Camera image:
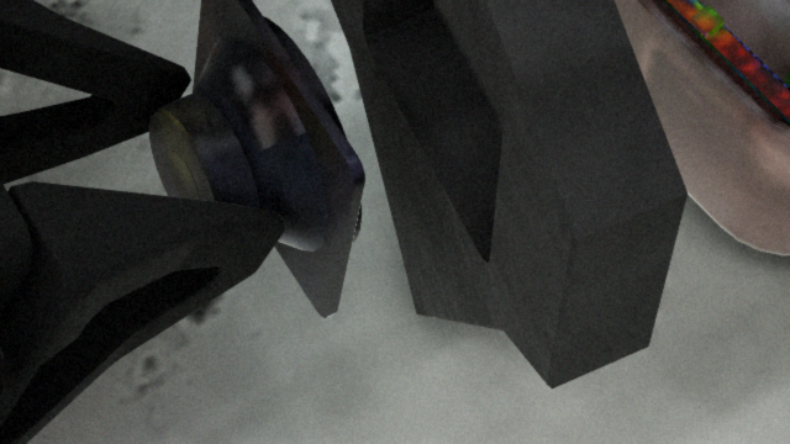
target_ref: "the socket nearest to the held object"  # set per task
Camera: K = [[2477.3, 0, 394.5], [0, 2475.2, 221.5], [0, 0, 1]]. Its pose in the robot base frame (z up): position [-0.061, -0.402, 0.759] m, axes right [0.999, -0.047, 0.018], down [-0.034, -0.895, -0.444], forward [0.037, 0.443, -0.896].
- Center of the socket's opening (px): x=427, y=79
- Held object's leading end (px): x=300, y=129
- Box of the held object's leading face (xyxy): [238, 11, 366, 245]
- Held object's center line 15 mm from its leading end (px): x=230, y=160
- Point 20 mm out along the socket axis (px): x=324, y=121
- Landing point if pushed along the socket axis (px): x=395, y=91

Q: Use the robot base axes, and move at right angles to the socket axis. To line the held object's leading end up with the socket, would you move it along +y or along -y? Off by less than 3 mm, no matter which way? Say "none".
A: -y

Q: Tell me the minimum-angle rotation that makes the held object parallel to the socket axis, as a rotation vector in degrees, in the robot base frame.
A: [3, -7, -6]

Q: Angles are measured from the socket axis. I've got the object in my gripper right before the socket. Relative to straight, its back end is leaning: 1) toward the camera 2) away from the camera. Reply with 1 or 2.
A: 1

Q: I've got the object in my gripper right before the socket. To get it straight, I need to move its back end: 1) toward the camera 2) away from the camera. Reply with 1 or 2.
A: 2

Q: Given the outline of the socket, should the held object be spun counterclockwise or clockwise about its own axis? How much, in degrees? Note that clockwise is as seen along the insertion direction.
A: 1° clockwise

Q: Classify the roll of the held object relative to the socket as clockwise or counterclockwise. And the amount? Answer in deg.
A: 1° counterclockwise

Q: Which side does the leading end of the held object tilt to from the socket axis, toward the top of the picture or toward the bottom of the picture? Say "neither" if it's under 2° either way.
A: neither

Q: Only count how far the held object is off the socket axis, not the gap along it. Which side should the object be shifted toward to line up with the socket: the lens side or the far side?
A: the lens side

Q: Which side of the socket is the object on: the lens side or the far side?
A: the far side

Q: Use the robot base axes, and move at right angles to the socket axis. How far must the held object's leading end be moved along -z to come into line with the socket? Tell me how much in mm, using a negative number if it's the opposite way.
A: -23.9

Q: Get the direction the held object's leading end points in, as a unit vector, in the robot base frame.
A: [0.87, 0.47, -0.14]
